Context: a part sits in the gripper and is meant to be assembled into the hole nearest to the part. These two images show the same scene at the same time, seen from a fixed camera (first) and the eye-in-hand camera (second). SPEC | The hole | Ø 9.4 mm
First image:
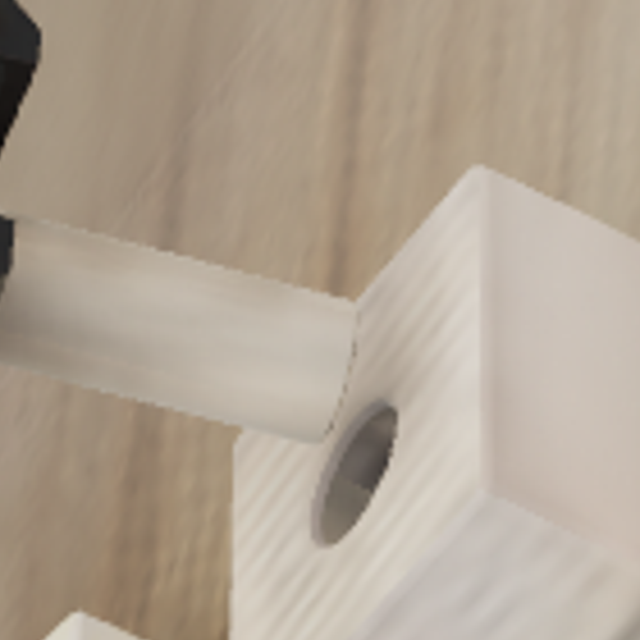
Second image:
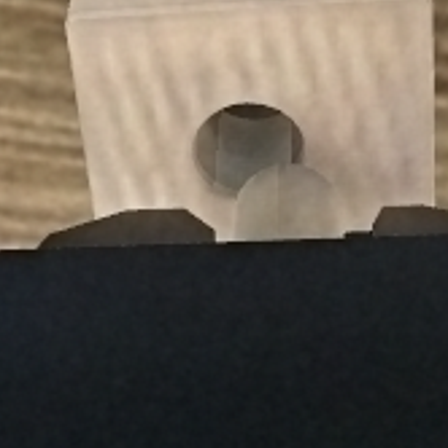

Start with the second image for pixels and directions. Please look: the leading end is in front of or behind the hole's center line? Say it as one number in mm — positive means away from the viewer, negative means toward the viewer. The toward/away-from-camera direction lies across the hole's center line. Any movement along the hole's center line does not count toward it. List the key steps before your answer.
The second image: leading end at [287, 211], hole at [249, 153]
The first image: leading end at [337, 374], hole at [350, 471]
Let g be the gap along the axis, d the offset away from the second image's camera, and s the offset to the right in the second image
s ≈ 3.6 mm
In the second image it looks 4.9 mm out along the axis: 0.56 g + 0.83 d - 0.02 s = 4.9
In the first image it looks 3.2 mm out along the axis: 0.93 g - 0.26 d + 0.26 s = 3.2
Solving: g = 3.5 mm, d = 3.7 mm
=> 3.7

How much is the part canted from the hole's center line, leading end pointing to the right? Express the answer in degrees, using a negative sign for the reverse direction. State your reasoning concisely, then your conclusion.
Leading end at [287, 211]
10 mm back along its center line: [287, 255]
If it were straight, that would be at [285, 282]
The difference has a component of 0.4 px to the right
At about 12.25 px/mm, that's 0.4 / 12.25 = 0.0 mm
Its back end leans asin(0.0 / 10) = 0° that way
=> 0

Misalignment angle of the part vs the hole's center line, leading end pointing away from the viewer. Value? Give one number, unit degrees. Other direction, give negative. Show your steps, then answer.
Leading end at [287, 211]
10 mm back along its center line: [287, 255]
If it were straight, that would be at [285, 282]
The difference has a component of 24.6 px toward the viewer
At about 9.66 px/mm, that's 24.6 / 9.66 = 2.5 mm
Its back end leans asin(2.5 / 10) = 14° that way, so its leading end points away from the viewer
=> 14

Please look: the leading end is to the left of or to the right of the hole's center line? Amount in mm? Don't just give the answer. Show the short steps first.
Leading end at [287, 211], hole at [249, 153]
Gap along the axis ≈ 3.5 mm
Pushed straight in, it lands at [288, 189]
Its miss has a component of 40.8 px to the right
Scale that way ≈ 11.46 px/mm
Offset = 40.8 / 11.46 = 3.6 mm
=> right, 3.6 mm
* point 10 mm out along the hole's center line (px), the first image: [212, 407]
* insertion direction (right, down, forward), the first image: [0.84, 0.38, 0.39]
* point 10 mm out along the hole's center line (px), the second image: [245, 220]
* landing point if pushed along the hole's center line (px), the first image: [384, 396]

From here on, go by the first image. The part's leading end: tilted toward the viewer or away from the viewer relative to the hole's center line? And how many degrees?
toward, 10°
